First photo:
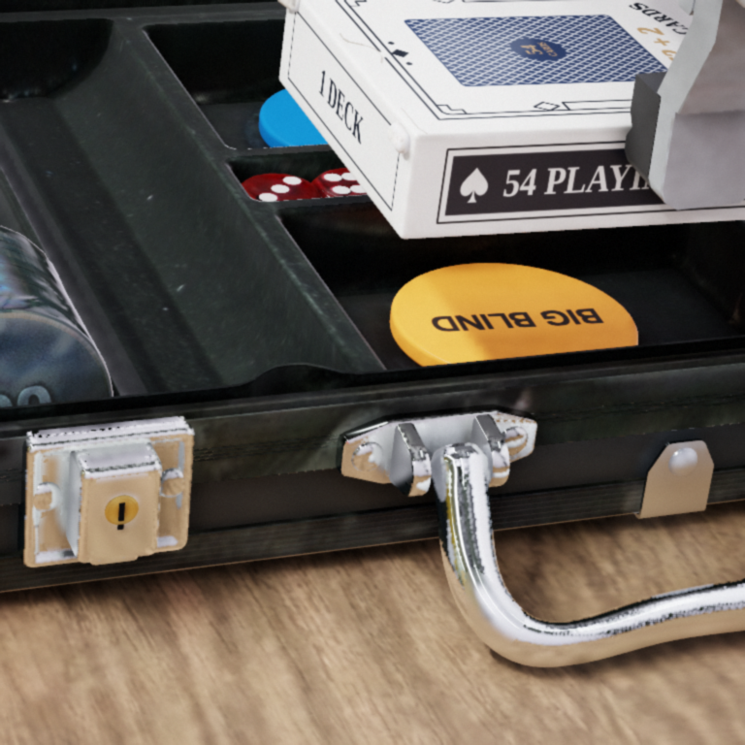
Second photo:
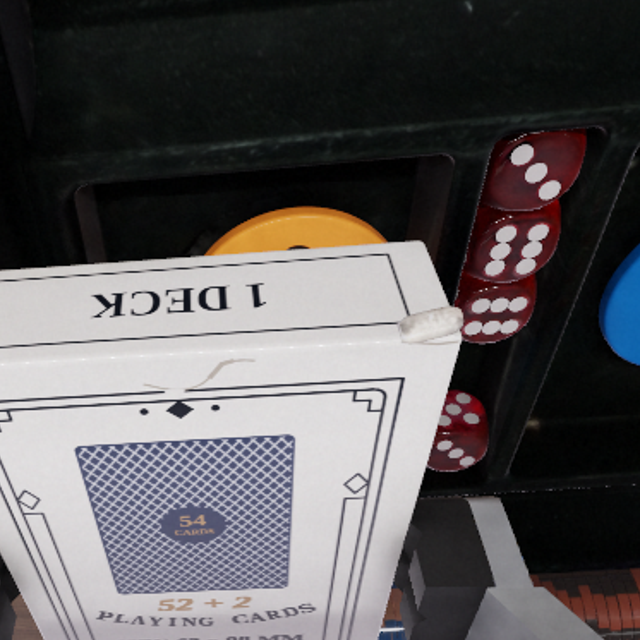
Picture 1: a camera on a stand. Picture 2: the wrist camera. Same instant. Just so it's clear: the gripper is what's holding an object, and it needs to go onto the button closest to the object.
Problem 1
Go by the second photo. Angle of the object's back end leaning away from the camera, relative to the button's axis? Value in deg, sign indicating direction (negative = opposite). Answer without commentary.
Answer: 1.0
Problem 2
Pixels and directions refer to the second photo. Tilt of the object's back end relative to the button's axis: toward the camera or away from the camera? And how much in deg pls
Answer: away, 1.0 degrees
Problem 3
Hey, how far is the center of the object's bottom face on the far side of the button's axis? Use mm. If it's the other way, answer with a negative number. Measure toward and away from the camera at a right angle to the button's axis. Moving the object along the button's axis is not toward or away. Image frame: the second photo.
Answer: -7.4
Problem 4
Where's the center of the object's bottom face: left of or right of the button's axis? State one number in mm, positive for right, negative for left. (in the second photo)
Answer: -22.7
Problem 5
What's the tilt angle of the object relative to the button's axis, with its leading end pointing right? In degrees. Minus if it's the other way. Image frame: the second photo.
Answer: 1.0
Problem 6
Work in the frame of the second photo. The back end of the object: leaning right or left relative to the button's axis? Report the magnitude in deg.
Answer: left, 1.0 degrees
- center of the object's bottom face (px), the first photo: [571, 146]
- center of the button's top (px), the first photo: [515, 317]
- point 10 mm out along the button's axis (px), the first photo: [521, 272]
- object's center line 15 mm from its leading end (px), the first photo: [584, 68]
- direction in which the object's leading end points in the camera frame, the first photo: [-0.12, 0.86, 0.49]
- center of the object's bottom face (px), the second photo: [198, 464]
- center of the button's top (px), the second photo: [294, 310]
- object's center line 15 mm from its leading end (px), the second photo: [200, 537]
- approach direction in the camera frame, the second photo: [-0.01, -0.72, 0.69]
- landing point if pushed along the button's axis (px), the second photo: [191, 299]
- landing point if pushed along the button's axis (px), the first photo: [536, 378]
